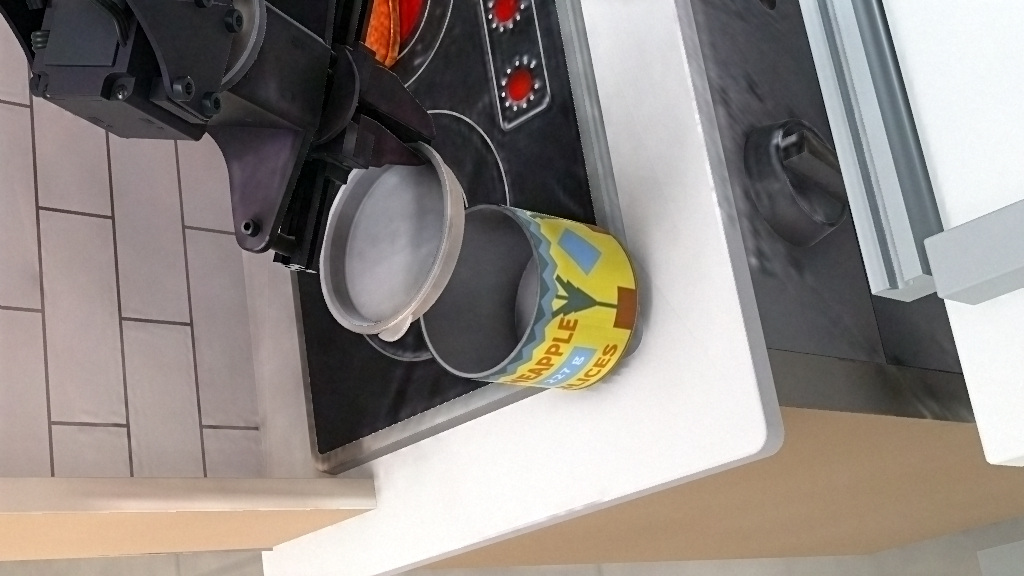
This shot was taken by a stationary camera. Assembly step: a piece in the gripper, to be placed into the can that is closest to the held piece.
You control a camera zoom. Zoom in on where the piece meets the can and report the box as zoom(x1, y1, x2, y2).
zoom(310, 100, 740, 530)
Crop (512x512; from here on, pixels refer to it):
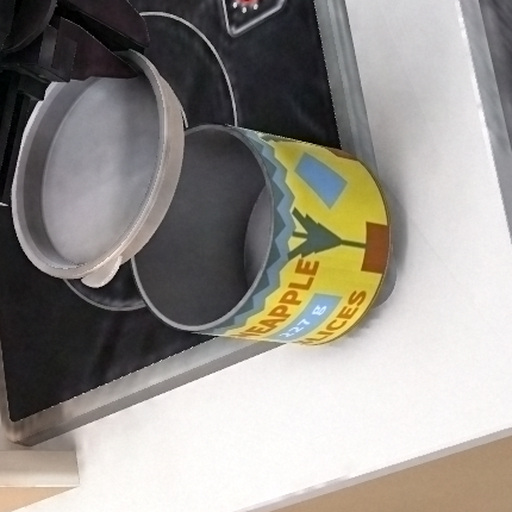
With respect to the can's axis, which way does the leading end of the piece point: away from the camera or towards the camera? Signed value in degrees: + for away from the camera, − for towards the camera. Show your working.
Leading end at [112, 169]
10 mm back along its center line: [84, 160]
If it were straight, that would be at [84, 164]
The difference has a component of 1.1 px away from the camera
At about 2.35 px/mm, that's 1.1 / 2.35 = 0.5 mm
Its back end leans asin(0.5 / 10) = 3° that way, so its leading end points towards the camera
Answer: -3
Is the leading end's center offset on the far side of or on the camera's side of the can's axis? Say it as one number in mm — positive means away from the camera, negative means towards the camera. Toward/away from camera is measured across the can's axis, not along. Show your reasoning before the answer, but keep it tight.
Leading end at [112, 169], can at [198, 226]
Gap along the axis ≈ 48.5 mm
Pushed straight in, it lands at [238, 192]
Its miss has a component of 33.2 px towards the camera
Scale that way ≈ 2.34 px/mm
Offset = 33.2 / 2.34 = 14.2 mm
Answer: -14.2
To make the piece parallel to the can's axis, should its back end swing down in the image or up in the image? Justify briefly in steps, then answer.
Leading end at [112, 169]
10 mm back along its center line: [84, 160]
If it were straight, that would be at [84, 164]
The difference has a component of 4.1 px up in the image
At about 3.72 px/mm, that's 4.1 / 3.72 = 1.1 mm
Its back end leans asin(1.1 / 10) = 6° that way, so its leading end points down in the image
Answer: down
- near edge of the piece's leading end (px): [179, 179]
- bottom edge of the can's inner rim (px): [181, 324]
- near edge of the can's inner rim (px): [267, 239]
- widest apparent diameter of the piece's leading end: 213 px
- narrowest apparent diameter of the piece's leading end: 128 px
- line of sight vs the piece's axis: 53 deg
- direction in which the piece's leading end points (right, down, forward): [0.71, 0.23, 0.66]
